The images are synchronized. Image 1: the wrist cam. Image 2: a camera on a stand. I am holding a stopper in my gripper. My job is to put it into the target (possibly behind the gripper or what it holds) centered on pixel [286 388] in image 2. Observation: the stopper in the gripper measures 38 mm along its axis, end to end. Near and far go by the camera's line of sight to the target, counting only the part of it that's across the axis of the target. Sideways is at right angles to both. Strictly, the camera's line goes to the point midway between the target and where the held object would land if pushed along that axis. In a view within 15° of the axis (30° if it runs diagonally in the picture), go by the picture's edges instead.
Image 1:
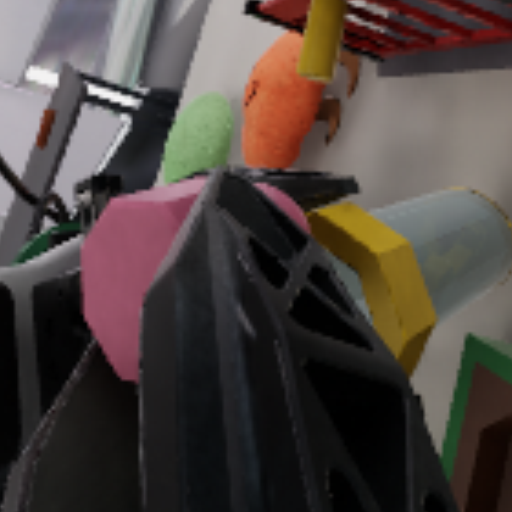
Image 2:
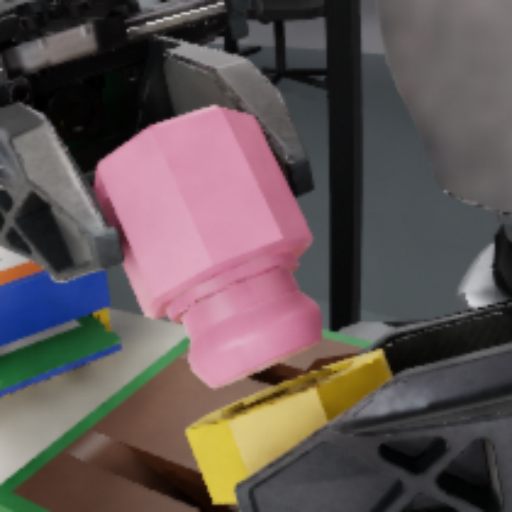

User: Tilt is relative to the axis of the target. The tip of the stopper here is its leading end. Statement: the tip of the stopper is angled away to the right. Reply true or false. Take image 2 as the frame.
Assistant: true
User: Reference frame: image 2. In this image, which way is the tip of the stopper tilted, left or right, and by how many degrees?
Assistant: Right, 3 degrees
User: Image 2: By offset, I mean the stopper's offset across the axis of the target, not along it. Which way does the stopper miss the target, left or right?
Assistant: left
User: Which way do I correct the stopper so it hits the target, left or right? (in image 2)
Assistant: right
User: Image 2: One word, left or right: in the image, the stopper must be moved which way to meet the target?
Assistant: right
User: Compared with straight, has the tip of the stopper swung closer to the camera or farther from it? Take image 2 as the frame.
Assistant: closer
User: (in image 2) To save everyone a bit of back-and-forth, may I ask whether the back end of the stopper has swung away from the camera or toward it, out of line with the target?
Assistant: Away
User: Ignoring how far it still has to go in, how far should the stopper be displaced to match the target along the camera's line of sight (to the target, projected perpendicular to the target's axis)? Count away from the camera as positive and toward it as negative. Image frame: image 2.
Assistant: +15.0 mm
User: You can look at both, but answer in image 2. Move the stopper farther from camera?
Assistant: Yes
